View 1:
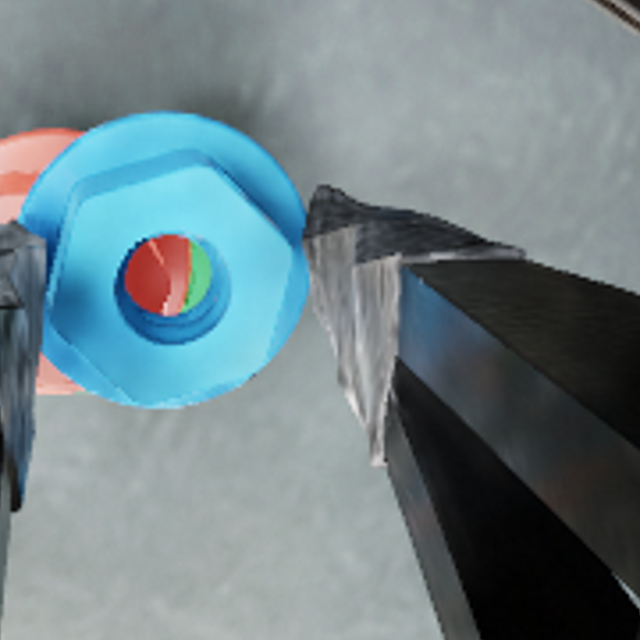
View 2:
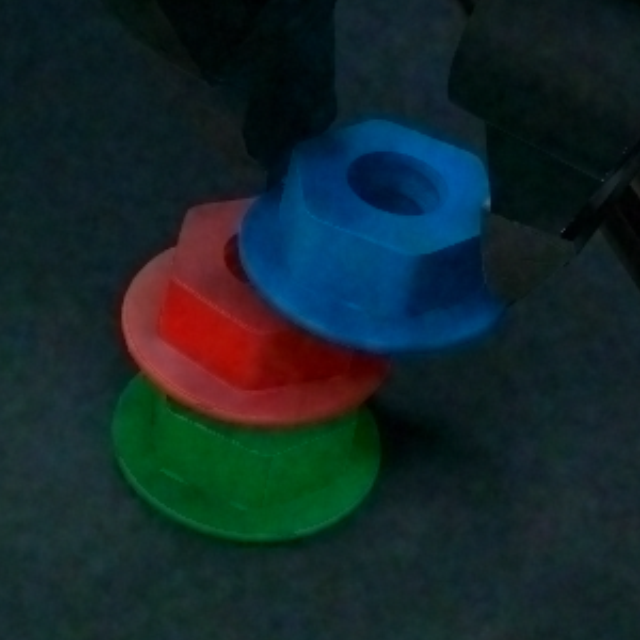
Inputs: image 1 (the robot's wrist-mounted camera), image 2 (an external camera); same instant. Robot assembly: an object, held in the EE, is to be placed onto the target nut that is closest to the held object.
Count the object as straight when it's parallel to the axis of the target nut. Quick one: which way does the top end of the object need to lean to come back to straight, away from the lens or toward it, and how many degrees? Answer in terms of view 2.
Toward the lens, 4°
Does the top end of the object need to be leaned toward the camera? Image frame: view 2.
Yes
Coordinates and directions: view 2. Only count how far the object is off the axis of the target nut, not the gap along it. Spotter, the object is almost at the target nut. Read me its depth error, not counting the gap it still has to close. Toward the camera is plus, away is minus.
+1.6 mm
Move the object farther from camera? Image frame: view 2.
Yes
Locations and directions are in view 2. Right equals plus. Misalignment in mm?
12.5 mm
